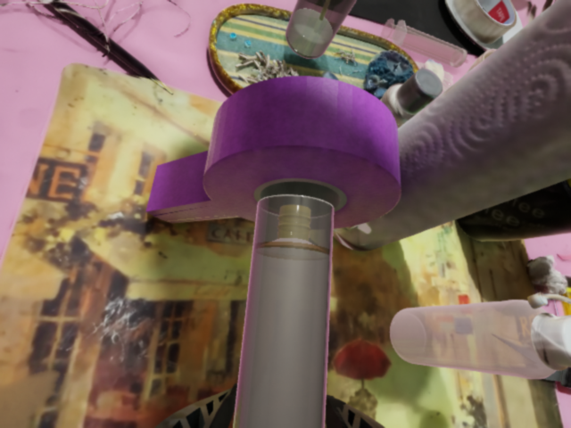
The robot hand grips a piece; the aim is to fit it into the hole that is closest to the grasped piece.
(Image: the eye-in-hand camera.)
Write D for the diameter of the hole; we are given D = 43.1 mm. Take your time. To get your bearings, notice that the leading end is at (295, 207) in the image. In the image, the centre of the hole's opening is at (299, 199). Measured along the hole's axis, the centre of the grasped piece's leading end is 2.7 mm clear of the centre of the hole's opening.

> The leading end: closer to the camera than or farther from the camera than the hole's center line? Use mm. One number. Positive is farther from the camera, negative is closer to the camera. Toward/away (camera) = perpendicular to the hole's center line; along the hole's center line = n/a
5.1
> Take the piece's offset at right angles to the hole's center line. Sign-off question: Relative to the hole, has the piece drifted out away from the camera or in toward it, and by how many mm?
Out away from the camera, 5.1 mm
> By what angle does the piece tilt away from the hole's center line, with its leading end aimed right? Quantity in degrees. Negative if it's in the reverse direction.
0
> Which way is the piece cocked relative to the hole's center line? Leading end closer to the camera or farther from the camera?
Closer
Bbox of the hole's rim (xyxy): [260, 181, 340, 214]
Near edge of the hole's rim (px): (301, 181)
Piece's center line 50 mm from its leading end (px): (288, 300)
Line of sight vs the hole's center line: 66°
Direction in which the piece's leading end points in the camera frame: [0.08, -0.96, 0.27]
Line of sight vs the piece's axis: 73°
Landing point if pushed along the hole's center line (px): (295, 203)
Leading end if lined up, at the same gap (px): (299, 204)
